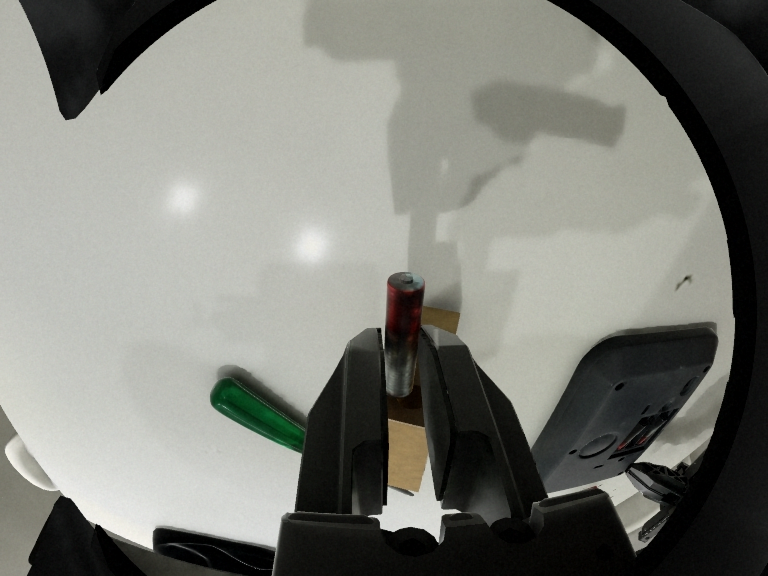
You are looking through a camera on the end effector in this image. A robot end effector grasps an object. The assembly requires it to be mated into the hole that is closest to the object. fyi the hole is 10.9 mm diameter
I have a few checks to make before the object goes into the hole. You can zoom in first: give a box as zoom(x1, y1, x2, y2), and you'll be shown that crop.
zoom(340, 290, 470, 420)
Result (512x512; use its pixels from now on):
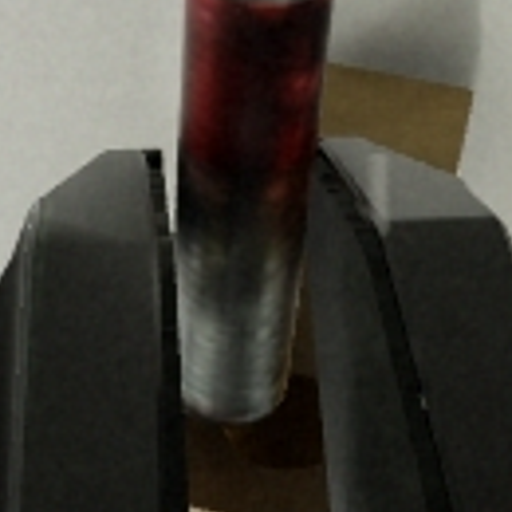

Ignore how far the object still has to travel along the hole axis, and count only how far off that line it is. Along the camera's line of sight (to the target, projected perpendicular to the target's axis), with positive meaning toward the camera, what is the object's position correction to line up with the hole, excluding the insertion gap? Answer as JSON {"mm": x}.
{"mm": 2}

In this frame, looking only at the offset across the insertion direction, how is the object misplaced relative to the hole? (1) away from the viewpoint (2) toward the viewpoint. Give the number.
1

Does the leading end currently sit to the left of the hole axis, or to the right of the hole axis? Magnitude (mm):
Left, 5 mm

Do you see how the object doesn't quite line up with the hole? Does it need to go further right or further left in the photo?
It needs to go further right.

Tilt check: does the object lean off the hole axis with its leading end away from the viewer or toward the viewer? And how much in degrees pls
Toward, 1 degree

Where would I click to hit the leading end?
(226, 387)

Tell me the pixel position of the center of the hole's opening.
(285, 420)

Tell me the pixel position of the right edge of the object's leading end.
(285, 392)

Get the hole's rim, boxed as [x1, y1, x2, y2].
[223, 373, 348, 469]

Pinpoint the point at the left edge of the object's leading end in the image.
(167, 381)

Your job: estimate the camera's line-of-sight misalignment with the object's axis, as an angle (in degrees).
41 degrees

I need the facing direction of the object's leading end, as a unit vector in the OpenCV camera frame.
[-0.03, 0.84, 0.55]

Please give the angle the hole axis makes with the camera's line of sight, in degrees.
39 degrees

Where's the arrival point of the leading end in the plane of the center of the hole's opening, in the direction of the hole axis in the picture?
(226, 397)

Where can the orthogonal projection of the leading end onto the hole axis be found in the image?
(286, 410)

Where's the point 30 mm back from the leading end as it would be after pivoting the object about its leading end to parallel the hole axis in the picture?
(243, 121)
